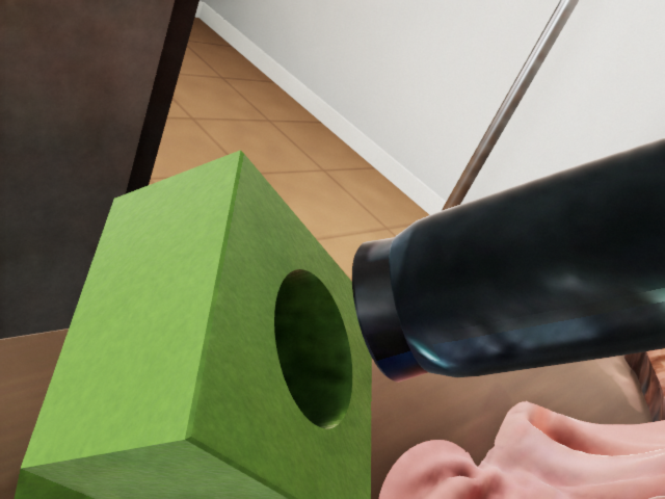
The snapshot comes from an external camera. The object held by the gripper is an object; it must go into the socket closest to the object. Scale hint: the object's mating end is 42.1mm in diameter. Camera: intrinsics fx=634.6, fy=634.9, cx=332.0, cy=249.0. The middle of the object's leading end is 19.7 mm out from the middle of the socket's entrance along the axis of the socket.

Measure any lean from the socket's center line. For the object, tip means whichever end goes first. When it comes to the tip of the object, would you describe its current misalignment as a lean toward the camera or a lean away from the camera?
Toward
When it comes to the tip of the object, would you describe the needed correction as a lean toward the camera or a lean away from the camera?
Away
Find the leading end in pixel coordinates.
(380, 311)
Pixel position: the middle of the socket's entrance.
(317, 346)
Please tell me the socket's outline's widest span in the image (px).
162 px
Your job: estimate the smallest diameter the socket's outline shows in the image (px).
72 px
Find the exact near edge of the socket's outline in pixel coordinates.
(278, 357)
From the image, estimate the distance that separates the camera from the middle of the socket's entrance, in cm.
17.4 cm
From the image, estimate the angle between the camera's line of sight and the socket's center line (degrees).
63 degrees
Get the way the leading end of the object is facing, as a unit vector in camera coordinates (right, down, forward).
[-0.90, 0.26, 0.36]
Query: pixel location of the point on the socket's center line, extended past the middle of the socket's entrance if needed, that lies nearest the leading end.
(383, 331)
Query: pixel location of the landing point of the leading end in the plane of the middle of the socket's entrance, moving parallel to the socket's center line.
(314, 327)
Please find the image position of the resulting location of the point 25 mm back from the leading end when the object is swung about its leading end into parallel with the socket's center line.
(473, 289)
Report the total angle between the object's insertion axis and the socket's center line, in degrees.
2 degrees
